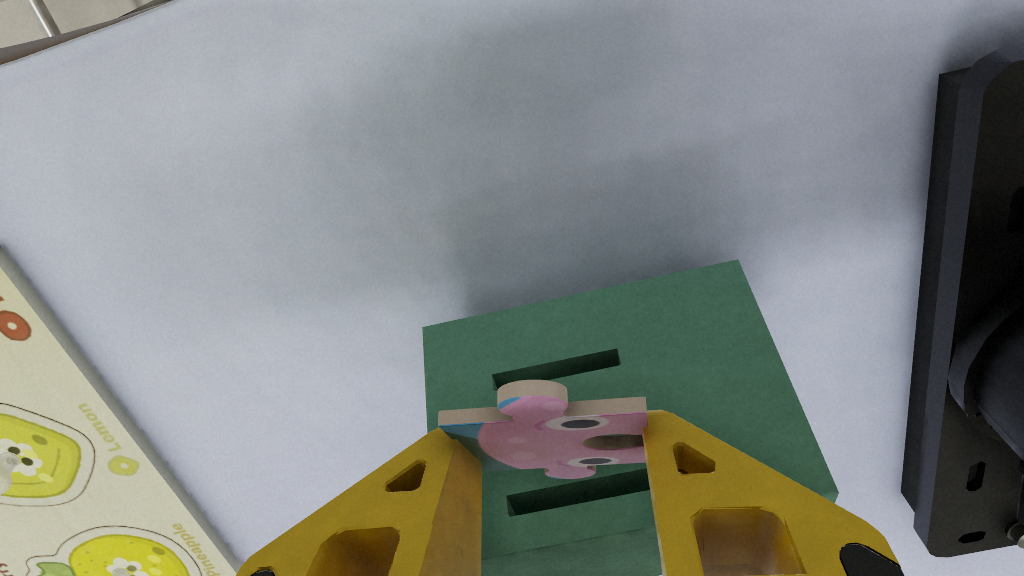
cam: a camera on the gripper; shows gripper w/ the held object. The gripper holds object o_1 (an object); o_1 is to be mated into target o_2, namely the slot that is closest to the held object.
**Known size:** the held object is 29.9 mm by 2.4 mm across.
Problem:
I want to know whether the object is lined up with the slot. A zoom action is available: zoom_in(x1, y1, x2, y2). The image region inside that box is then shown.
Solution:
zoom_in(360, 86, 850, 576)
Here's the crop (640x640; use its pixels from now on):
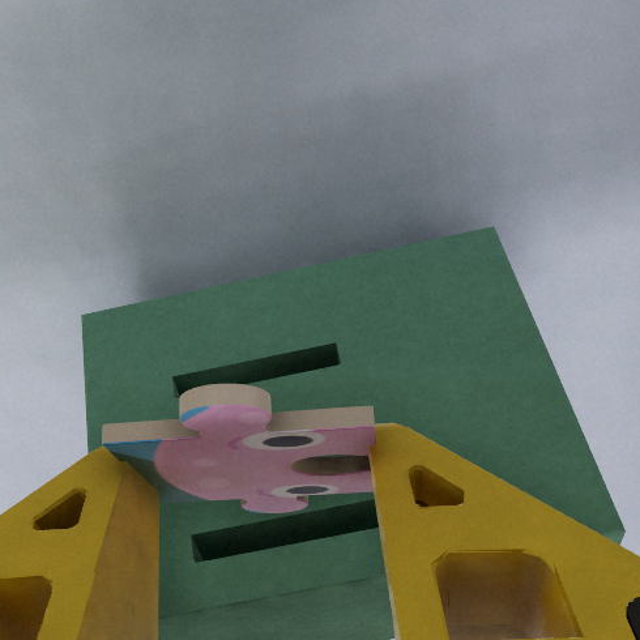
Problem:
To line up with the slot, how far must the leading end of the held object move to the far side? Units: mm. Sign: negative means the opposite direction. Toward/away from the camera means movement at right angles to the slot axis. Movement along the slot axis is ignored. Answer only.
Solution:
6.5
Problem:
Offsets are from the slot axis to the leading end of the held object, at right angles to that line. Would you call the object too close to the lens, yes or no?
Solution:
Yes
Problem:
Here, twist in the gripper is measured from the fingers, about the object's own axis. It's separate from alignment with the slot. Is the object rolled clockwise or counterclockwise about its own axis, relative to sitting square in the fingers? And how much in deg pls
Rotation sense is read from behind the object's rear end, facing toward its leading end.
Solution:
Clockwise, 1°
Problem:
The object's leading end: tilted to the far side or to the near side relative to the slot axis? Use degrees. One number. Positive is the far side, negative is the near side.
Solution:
11
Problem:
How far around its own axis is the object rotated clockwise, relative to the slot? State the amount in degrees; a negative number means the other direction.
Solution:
9
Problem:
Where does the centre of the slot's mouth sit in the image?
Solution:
[285, 530]
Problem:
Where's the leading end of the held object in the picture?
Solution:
[278, 505]
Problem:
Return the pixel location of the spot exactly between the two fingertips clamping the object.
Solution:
[255, 451]
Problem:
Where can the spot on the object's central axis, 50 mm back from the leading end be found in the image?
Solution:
[218, 397]
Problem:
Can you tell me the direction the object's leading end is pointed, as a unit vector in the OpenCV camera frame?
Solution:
[0.19, 0.44, 0.88]
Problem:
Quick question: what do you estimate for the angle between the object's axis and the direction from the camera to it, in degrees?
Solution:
14°
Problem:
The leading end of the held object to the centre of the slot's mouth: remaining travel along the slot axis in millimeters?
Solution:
24.6 mm
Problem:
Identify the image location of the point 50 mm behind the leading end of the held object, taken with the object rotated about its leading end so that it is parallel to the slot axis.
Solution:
[219, 307]
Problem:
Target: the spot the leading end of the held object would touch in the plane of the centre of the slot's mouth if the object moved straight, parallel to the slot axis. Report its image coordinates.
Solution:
[296, 566]
